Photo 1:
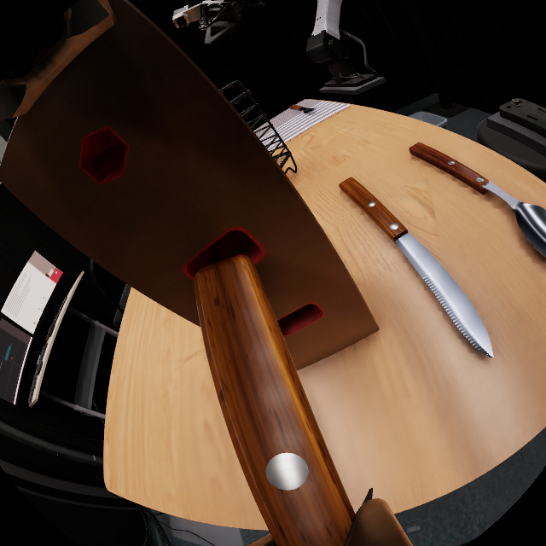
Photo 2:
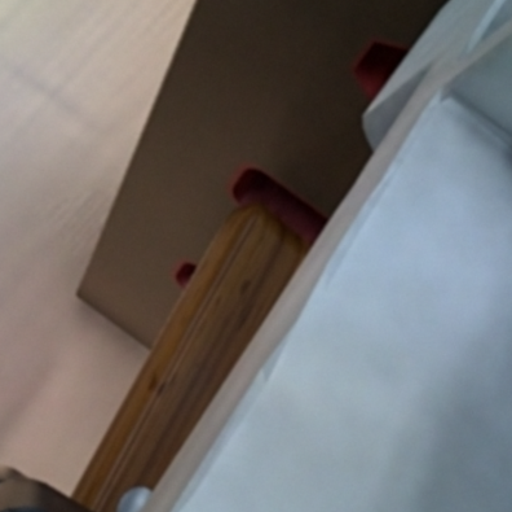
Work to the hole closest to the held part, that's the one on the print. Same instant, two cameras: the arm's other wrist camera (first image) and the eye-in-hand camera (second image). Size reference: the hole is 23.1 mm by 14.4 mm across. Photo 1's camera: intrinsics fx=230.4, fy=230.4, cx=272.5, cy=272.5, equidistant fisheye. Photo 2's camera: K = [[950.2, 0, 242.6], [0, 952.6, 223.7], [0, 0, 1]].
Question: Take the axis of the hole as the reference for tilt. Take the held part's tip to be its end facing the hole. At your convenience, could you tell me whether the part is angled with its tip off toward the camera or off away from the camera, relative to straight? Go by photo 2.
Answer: Toward
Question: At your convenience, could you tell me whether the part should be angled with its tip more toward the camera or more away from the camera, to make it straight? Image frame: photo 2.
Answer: Away
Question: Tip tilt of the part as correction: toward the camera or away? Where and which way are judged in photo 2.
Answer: As correction, the tip should be tilted 7° away from the camera.
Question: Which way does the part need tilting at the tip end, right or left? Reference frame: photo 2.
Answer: Right
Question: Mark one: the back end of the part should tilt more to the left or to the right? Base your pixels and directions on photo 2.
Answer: left
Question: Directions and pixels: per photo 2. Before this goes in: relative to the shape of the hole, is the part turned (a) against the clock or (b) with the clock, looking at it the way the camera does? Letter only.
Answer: b
